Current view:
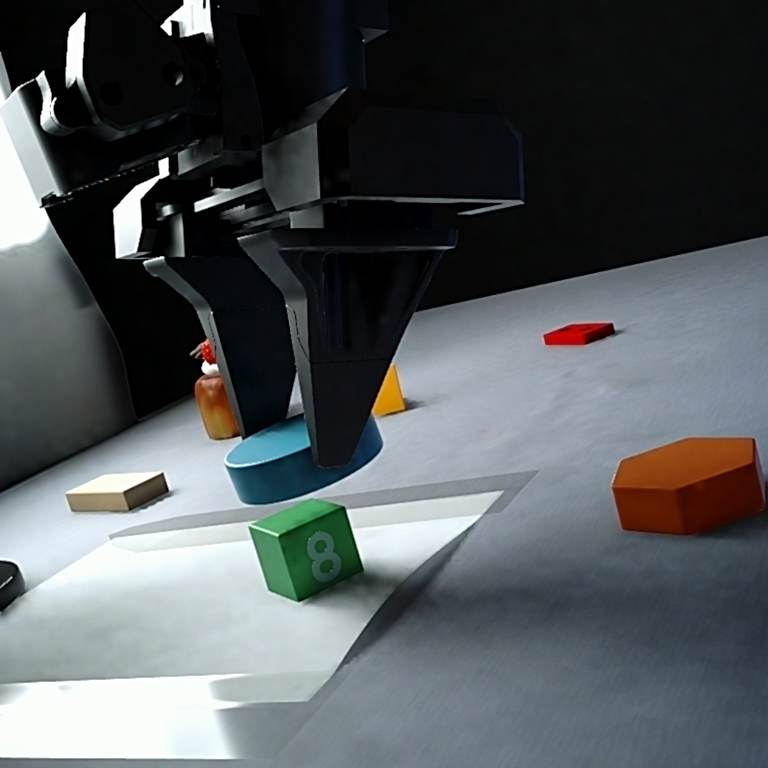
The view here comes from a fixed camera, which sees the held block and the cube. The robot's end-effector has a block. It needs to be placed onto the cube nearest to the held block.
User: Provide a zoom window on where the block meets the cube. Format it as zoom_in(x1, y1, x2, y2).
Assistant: zoom_in(200, 320, 480, 600)
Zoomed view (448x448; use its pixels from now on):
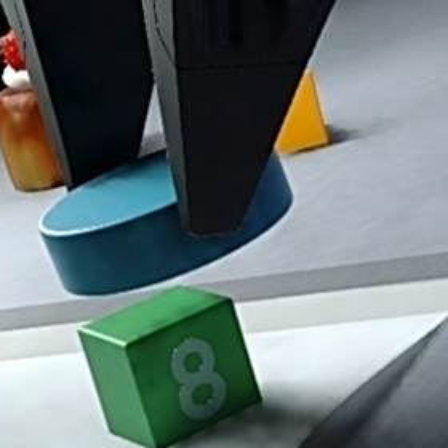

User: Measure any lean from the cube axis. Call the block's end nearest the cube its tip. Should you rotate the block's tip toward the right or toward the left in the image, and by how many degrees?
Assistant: Toward the left, 4°

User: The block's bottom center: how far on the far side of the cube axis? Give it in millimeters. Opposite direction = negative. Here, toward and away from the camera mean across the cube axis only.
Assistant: -13.4

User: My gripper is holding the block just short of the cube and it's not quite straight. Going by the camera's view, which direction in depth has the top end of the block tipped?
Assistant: Toward the camera

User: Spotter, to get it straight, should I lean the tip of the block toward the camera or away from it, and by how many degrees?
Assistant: Toward the camera, 2°

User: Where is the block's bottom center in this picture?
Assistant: (178, 241)

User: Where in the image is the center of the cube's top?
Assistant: (152, 312)

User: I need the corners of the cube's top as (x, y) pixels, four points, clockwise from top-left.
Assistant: (73, 328), (179, 282), (234, 296), (123, 345)

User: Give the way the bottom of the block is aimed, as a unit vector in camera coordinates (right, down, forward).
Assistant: [0.34, 0.92, 0.21]

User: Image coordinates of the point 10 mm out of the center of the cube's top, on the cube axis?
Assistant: (139, 269)

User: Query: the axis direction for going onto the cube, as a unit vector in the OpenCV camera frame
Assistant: [0.27, 0.95, 0.18]

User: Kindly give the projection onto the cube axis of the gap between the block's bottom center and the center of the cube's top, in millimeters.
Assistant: 16.6

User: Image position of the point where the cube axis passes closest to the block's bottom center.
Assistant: (130, 241)

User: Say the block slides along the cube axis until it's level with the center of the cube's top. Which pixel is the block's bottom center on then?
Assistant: (201, 314)
